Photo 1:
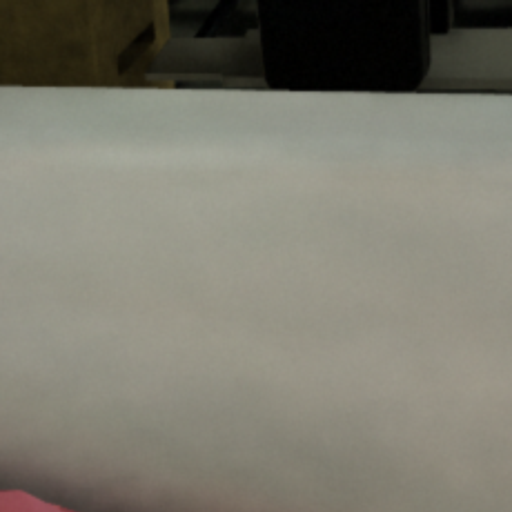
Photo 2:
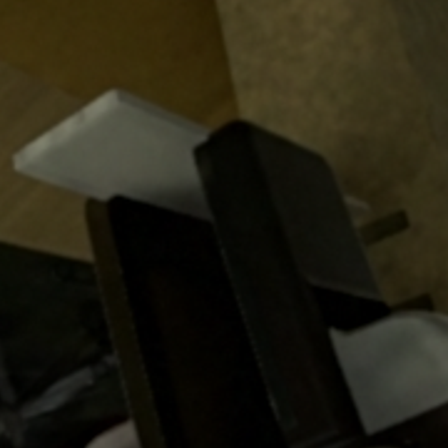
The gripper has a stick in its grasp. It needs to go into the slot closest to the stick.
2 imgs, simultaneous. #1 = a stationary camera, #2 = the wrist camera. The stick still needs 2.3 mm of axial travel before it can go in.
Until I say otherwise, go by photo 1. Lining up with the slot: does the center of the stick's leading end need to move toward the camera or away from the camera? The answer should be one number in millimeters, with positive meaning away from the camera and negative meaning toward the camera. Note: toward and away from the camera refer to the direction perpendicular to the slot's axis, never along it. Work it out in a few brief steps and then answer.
Photo 1: leading end at (156, 58), slot at (136, 48)
Photo 2: leading end at (336, 226), slot at (358, 238)
Let g be the gap along the axis, d the offset away from photo 1's camera, and s the offset downward in photo 1
s ≈ 1.5 mm
In photo 1 it looks 3.0 mm out along the axis: 0.94 g + 0.35 d = 3.0
In photo 2 it looks 3.6 mm out along the axis: 0.49 g + 0.83 d + 0.26 s = 3.6
Solving: g = 2.2 mm, d = 2.5 mm
Final answer: -2.5

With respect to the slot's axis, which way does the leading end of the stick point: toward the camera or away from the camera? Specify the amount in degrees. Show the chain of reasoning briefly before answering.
If it were straight, the stick would be seen about 70° from end-on
It's seen about 70° from end-on
Its tail end leans 70 - 70 = 0°
Final answer: 0°

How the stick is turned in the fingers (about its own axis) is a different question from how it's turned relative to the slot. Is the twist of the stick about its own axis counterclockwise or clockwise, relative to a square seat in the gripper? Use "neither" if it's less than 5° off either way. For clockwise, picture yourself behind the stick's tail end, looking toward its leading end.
neither

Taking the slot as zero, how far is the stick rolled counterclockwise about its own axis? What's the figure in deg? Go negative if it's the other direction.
7
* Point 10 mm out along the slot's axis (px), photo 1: (200, 48)
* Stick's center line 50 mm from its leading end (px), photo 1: (499, 59)
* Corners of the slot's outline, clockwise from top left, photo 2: (308, 247), (404, 207), (411, 228), (313, 268)
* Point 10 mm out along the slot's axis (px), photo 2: (324, 227)
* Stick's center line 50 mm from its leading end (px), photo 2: (101, 143)
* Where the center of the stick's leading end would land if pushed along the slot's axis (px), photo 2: (344, 228)
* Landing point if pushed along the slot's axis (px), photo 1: (142, 58)

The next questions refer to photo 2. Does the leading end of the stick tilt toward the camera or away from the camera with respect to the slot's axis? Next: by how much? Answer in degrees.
0°

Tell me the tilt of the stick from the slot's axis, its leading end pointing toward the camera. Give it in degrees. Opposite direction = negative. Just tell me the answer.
0
